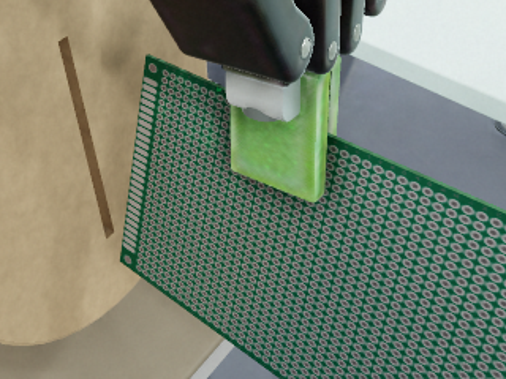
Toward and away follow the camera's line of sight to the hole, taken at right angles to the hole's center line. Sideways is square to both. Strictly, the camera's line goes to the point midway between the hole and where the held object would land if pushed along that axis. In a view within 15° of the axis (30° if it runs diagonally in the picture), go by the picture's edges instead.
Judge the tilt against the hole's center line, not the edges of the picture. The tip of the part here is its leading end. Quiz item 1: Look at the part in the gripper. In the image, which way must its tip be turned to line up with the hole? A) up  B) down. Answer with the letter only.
B

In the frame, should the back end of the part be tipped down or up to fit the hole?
up

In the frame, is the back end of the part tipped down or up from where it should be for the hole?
down

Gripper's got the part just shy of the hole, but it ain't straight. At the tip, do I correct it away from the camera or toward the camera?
Away

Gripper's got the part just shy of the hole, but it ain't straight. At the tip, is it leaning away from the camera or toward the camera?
Toward

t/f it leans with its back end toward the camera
false

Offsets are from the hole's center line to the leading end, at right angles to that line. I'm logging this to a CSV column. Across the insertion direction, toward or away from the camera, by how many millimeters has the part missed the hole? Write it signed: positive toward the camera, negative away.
-1.5

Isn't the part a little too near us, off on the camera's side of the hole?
No

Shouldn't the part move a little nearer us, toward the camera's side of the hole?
Yes

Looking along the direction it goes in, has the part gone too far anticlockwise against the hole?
No

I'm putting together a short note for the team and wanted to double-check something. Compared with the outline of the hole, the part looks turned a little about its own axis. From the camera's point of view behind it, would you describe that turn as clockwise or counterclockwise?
Clockwise

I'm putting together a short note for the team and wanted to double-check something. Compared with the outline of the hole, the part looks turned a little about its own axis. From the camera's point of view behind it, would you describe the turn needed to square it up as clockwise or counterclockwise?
Counterclockwise
